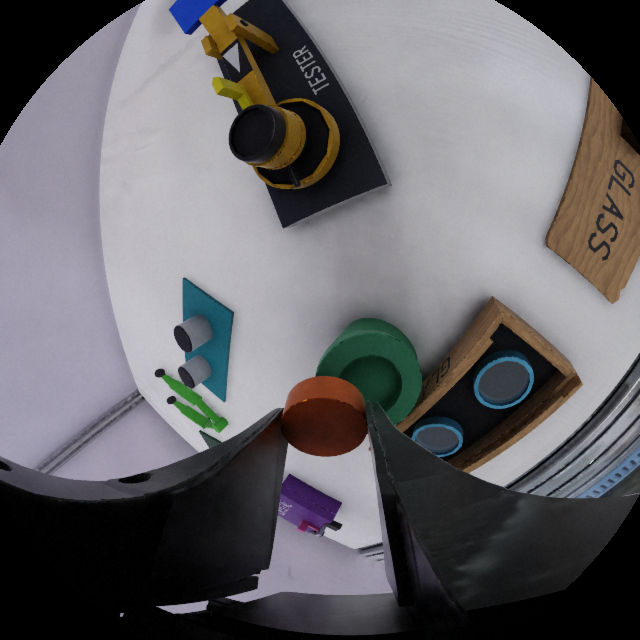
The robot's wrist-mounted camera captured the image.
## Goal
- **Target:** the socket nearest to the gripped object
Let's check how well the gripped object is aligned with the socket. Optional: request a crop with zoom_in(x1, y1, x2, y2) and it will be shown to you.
zoom_in(210, 260, 470, 520)
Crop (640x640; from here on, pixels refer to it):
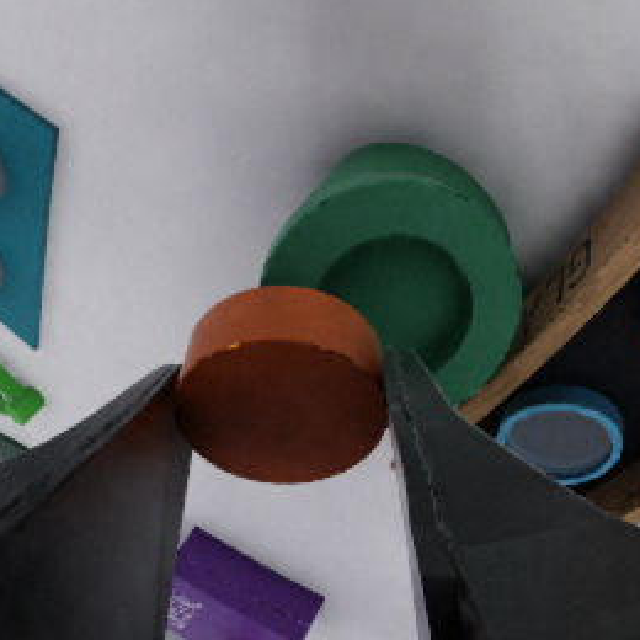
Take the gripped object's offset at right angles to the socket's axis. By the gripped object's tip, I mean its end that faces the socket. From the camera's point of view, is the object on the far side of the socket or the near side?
The near side
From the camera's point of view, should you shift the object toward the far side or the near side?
The far side
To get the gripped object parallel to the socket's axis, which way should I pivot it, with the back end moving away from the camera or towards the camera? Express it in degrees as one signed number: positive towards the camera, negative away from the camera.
15
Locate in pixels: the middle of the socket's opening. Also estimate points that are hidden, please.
(393, 314)
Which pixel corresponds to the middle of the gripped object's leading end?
(284, 363)
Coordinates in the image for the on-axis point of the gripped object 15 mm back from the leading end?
(279, 421)
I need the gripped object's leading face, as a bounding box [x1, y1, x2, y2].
[188, 284, 381, 427]
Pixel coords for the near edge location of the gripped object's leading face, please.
(262, 285)
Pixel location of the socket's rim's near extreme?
(381, 236)
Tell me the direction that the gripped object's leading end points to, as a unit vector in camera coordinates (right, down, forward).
[0.07, -0.37, 0.93]
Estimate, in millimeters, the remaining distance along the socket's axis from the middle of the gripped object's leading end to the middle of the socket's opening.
27 mm
